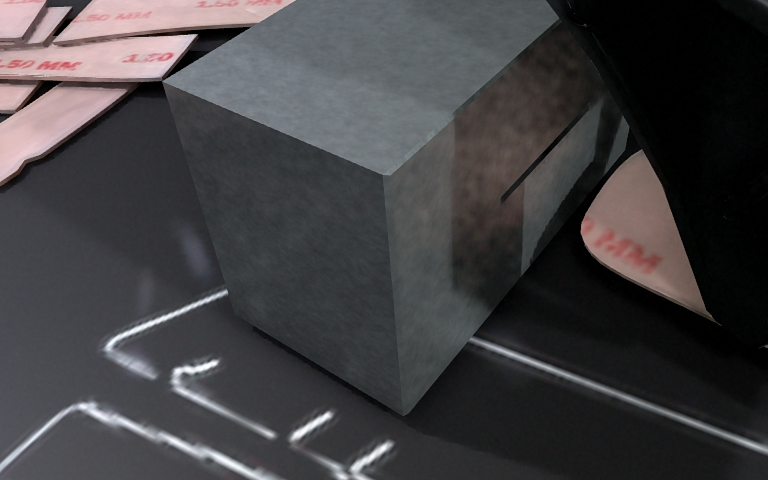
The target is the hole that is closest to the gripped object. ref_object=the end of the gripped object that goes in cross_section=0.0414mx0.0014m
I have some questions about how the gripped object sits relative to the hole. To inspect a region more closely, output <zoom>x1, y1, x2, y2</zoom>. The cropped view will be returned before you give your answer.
<zoom>410, 10, 710, 310</zoom>
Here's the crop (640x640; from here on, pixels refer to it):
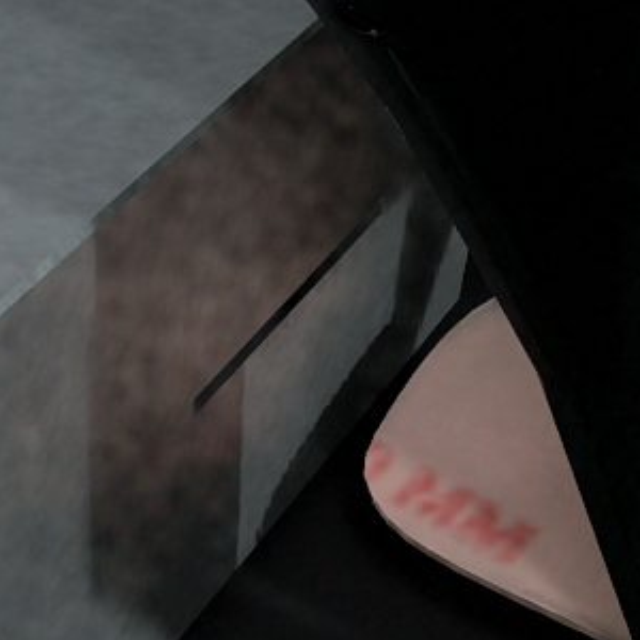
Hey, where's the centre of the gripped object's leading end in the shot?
[406, 387]
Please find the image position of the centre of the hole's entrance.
[294, 300]
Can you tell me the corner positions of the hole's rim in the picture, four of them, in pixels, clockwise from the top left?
[384, 196], [381, 213], [192, 418], [193, 400]
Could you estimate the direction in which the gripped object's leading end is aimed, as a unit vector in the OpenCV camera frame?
[-0.77, -0.36, 0.53]
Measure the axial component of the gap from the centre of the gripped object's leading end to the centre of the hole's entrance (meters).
0.0089 m
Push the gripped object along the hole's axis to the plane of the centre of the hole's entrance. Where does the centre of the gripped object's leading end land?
[337, 361]
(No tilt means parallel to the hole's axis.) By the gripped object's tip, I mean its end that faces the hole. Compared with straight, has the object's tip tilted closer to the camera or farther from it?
Farther from the camera.
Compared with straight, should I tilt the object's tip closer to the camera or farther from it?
Closer to the camera.
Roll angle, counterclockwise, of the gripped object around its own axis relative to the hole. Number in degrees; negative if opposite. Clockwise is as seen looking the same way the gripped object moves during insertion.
+14
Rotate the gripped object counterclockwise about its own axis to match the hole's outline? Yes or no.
no
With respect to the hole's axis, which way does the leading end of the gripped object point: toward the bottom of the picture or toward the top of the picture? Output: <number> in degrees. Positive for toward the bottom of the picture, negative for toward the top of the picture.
+1
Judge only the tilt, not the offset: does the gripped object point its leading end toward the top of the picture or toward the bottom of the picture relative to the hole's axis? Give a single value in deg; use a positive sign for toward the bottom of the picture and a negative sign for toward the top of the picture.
+1
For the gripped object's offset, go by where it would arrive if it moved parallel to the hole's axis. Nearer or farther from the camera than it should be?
farther
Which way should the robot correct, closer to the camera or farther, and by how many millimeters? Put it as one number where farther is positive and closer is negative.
-22.6 mm
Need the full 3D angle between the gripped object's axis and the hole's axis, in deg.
4°
